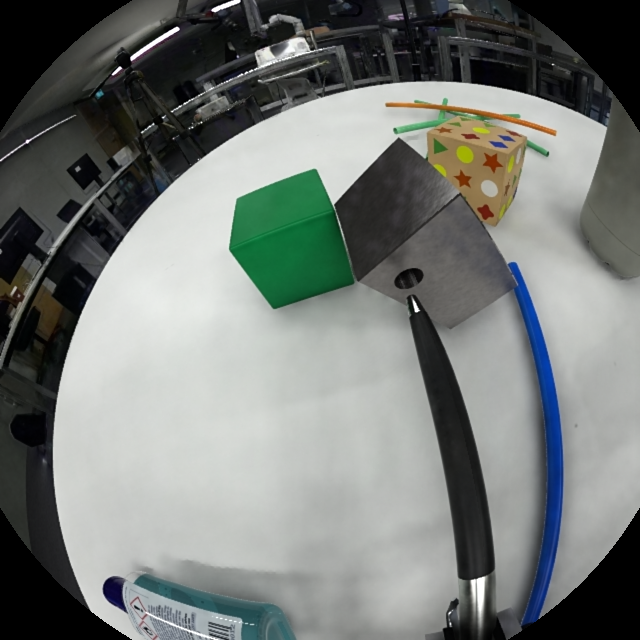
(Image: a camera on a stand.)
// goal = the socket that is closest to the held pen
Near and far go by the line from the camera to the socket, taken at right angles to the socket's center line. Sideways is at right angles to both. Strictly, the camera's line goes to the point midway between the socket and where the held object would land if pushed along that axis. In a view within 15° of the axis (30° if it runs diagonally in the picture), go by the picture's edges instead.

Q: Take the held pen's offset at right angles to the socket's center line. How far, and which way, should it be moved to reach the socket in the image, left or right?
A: 1.7 mm right
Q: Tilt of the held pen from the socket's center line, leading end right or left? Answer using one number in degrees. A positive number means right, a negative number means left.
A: 0
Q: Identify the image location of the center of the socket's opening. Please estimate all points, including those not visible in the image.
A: (409, 279)
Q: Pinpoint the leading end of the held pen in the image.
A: (410, 296)
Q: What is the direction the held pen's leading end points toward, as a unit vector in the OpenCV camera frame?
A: [-0.11, -0.82, 0.56]
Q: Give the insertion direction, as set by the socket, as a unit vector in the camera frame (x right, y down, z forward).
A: [-0.12, -0.83, 0.55]
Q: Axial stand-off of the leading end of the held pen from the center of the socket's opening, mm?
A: 6.8 mm
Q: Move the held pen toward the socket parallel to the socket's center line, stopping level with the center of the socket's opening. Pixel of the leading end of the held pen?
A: (403, 279)
